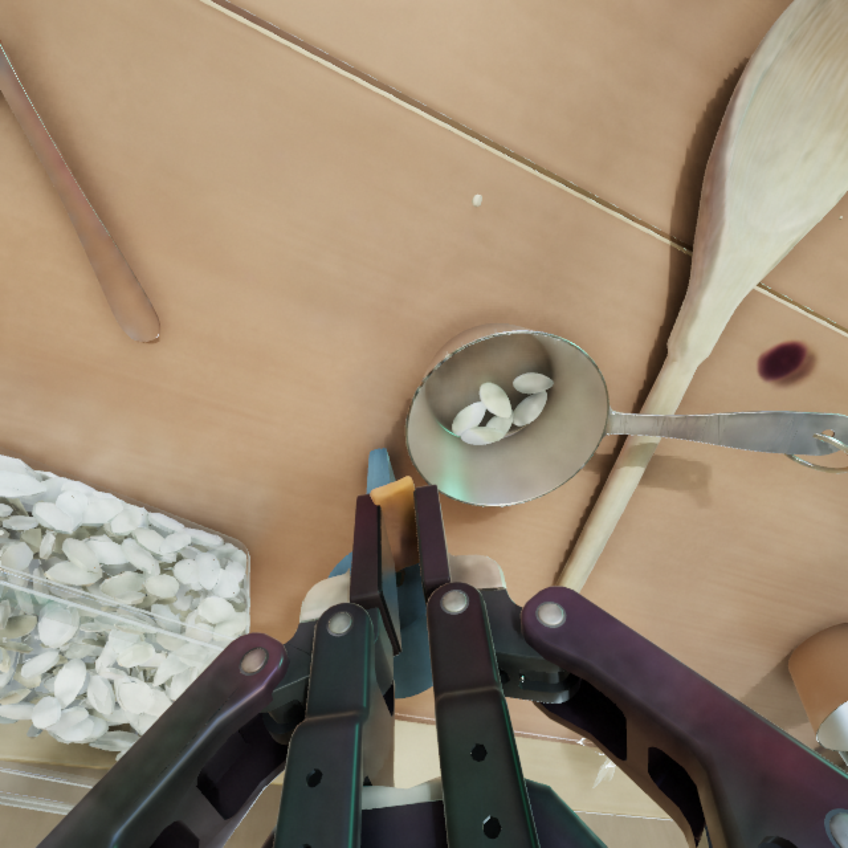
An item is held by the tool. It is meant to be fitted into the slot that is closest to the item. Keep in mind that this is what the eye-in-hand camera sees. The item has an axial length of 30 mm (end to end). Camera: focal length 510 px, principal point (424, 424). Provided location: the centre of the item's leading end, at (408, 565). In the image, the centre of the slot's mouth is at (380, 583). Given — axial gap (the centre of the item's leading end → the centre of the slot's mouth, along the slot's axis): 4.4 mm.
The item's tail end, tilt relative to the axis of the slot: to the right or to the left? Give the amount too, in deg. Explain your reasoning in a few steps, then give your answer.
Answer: Leading end at (408, 565)
20 mm back along its center line: (397, 512)
If it were straight, that would be at (393, 516)
The difference has a component of 5.9 px to the right
At about 3.59 px/mm, that's 5.9 / 3.59 = 1.6 mm
Its tail end leans asin(1.6 / 20) = 5° that way, so its leading end points to the left
Final answer: 5° right
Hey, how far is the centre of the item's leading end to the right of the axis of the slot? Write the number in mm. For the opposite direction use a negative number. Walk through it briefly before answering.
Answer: Leading end at (408, 565), slot at (380, 583)
Gap along the axis ≈ 4.4 mm
Pushed straight in, it lands at (411, 574)
Its miss has a component of 31.5 px to the right
Scale that way ≈ 3.32 px/mm
Offset = 31.5 / 3.32 = 9.5 mm
Final answer: 9.5
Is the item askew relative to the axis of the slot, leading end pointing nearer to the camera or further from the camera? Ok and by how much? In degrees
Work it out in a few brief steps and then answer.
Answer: If it were straight, the item would be seen about 43° from end-on
It's seen about 47° from end-on
Its tail end leans 47 - 43 = 4° further from the camera, so its leading end points nearer to the camera
Final answer: 4° nearer
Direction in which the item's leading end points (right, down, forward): [0.13, 0.87, 0.48]
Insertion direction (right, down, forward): [0.20, 0.82, 0.53]
